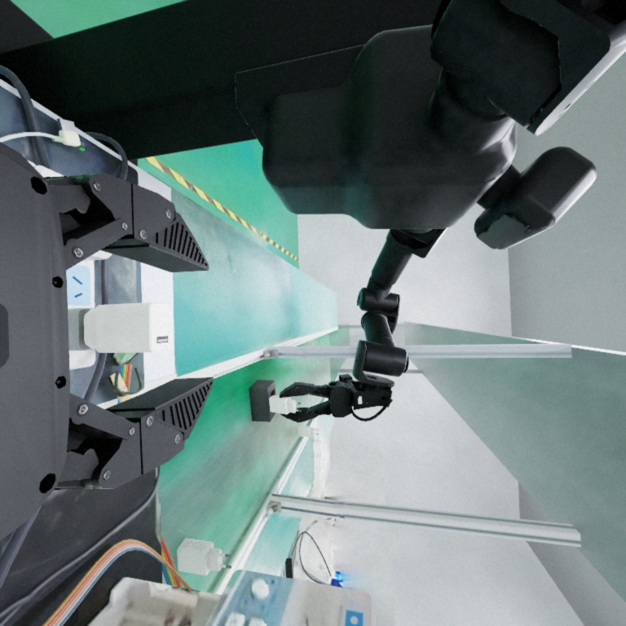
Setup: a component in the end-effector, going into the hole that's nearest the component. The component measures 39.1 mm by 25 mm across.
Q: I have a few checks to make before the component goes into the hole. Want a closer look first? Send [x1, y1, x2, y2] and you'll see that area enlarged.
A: [250, 370, 350, 470]
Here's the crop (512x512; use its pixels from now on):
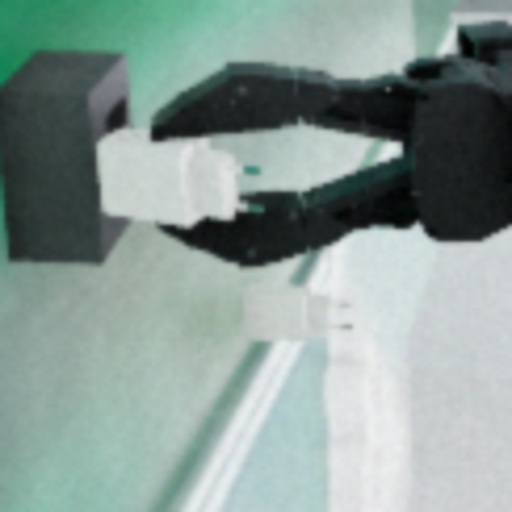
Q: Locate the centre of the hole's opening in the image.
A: [118, 144]
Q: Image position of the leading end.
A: [113, 170]
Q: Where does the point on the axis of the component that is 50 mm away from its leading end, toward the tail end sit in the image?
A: [194, 181]
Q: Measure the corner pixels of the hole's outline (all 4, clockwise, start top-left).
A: [125, 93], [131, 171], [112, 197], [105, 116]
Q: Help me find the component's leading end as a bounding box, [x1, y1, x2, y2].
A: [94, 124, 130, 216]
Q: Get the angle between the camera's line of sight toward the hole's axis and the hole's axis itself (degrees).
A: 70°
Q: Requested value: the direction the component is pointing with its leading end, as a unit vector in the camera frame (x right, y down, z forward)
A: [-0.88, 0.04, 0.48]
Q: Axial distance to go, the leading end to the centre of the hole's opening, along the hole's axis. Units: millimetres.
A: 8 mm
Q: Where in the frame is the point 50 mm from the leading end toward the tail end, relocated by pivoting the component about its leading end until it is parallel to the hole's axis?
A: [207, 173]
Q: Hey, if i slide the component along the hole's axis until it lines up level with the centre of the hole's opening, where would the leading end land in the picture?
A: [98, 169]
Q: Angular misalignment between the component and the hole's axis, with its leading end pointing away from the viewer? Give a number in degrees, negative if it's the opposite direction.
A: 16
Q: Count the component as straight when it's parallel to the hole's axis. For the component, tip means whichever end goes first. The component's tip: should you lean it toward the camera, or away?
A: toward
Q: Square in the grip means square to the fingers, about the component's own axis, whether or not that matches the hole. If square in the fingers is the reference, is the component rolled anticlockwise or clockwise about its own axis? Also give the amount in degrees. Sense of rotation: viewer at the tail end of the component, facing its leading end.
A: anticlockwise, 2°
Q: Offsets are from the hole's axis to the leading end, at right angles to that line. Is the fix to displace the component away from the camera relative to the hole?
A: Yes
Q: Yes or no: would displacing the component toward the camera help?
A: No
